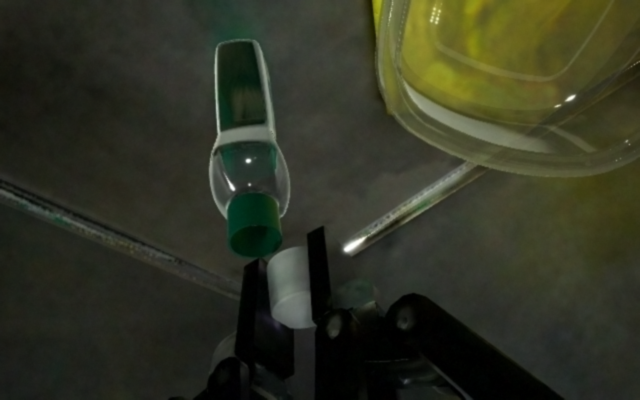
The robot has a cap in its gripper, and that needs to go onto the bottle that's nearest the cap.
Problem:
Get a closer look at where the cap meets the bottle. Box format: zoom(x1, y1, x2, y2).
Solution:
zoom(190, 160, 420, 390)
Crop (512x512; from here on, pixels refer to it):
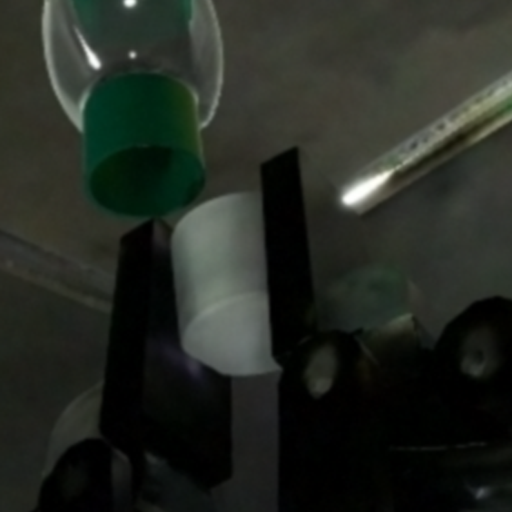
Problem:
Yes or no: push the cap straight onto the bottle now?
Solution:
No. Move the cap 14.6 mm to the left and 2.6 mm nearer to the camera. Then push it straight on.
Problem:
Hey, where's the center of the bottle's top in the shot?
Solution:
x=145, y=182
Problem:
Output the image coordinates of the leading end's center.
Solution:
x=241, y=236
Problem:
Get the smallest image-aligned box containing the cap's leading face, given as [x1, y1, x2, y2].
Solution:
[170, 191, 310, 278]
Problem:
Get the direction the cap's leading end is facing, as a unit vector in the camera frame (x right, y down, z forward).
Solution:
[-0.17, -0.69, 0.71]
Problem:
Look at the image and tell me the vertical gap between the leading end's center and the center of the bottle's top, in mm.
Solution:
11.8 mm
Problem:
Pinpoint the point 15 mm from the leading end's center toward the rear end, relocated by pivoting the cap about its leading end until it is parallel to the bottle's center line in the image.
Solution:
x=254, y=317
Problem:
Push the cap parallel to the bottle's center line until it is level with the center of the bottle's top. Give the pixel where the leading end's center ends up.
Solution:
x=232, y=181
